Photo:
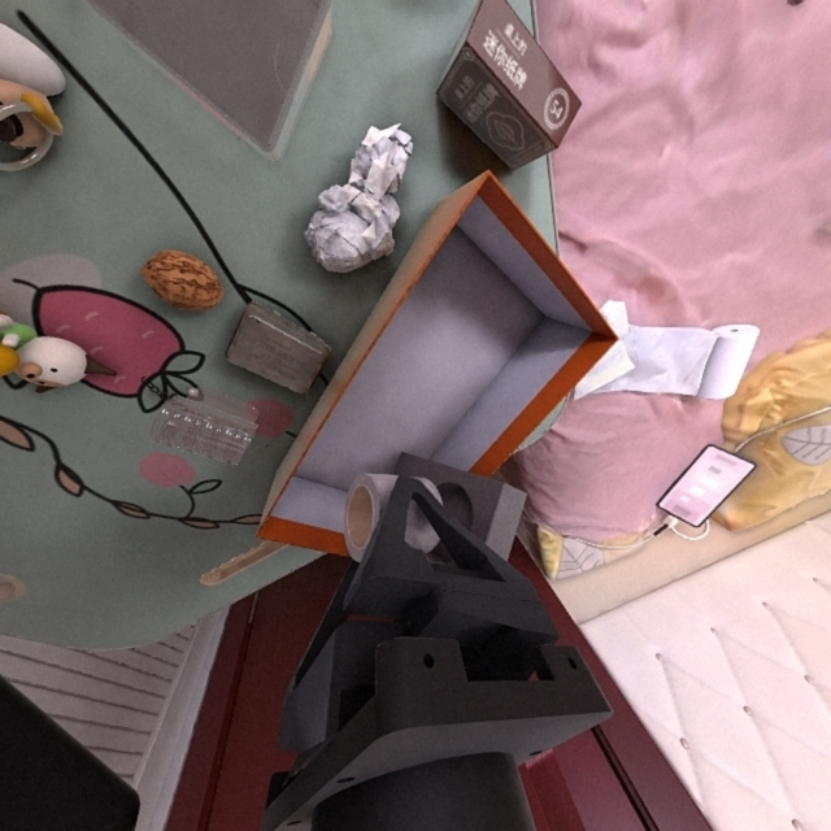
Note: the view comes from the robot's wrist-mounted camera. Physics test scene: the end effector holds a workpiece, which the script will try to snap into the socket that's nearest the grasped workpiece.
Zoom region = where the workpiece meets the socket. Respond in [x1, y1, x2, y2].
[360, 430, 530, 600]
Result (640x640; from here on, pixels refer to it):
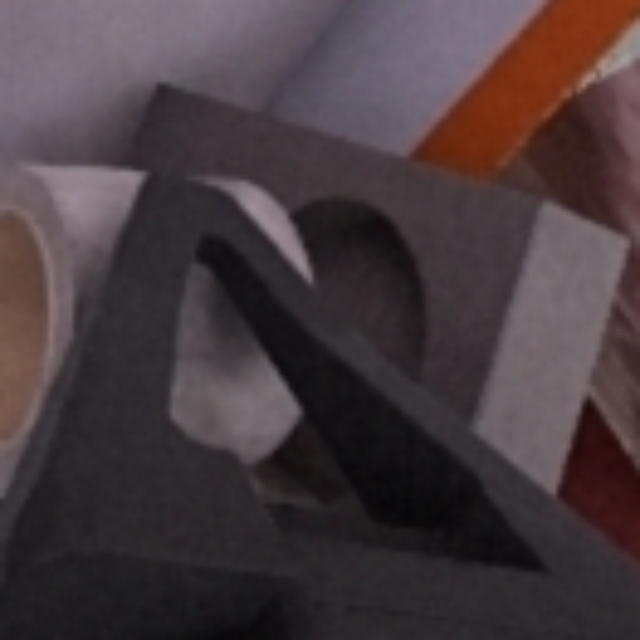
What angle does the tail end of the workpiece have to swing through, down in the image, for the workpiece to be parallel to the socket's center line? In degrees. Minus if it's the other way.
-14
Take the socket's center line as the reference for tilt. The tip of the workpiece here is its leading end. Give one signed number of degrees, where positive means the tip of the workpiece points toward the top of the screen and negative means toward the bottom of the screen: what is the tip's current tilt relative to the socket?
14
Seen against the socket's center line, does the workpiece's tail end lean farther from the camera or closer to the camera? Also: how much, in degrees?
Closer, 2°
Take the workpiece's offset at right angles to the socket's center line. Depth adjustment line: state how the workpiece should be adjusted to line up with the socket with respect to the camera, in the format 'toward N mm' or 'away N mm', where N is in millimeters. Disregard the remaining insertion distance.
toward 3.3 mm
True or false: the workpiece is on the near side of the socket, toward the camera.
False
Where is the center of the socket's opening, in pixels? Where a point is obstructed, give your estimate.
(313, 340)
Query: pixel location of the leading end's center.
(230, 315)
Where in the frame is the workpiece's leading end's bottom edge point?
(218, 460)
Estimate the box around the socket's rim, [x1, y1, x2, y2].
[221, 196, 426, 506]
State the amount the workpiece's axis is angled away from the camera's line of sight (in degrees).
53°
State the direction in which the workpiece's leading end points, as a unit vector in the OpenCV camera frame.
[0.80, 0.19, 0.56]
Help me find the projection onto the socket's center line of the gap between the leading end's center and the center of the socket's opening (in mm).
16.8 mm
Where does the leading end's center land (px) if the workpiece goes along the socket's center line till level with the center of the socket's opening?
(301, 338)
